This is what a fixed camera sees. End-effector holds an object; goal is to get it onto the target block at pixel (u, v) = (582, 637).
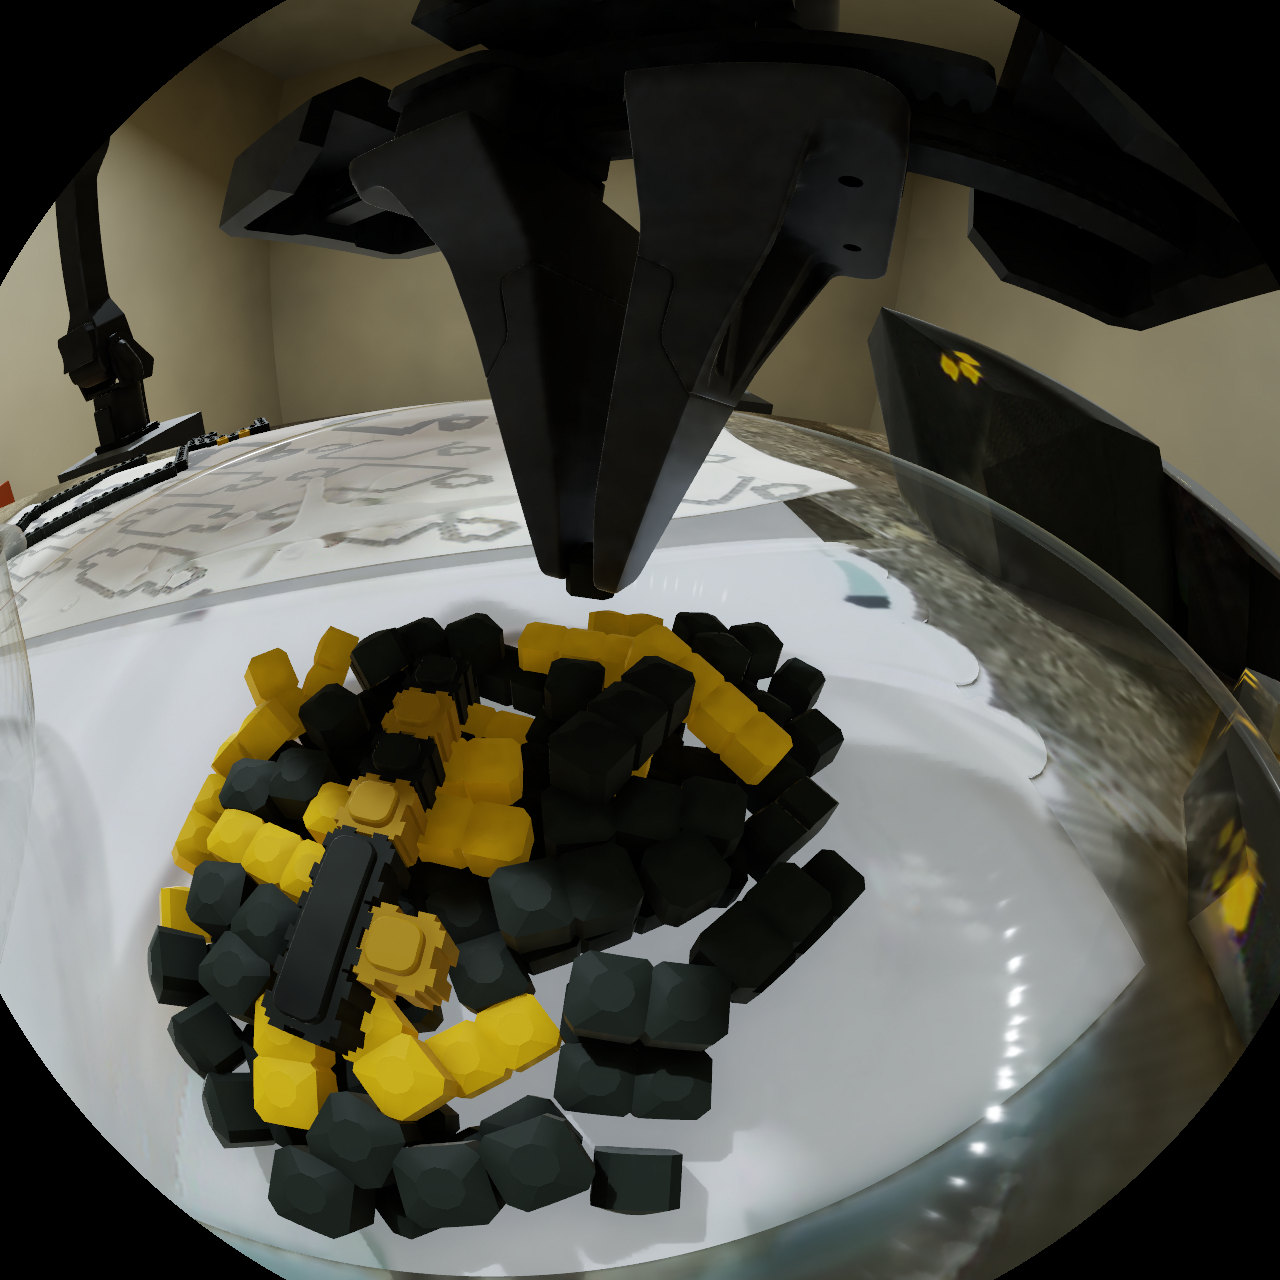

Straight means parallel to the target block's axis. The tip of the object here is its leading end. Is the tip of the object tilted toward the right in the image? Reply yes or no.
yes

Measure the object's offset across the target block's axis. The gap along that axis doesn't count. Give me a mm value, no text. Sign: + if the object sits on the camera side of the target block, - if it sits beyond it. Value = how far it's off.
-10.7

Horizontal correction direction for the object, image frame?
left

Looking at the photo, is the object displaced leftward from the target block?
No

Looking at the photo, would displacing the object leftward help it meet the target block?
Yes
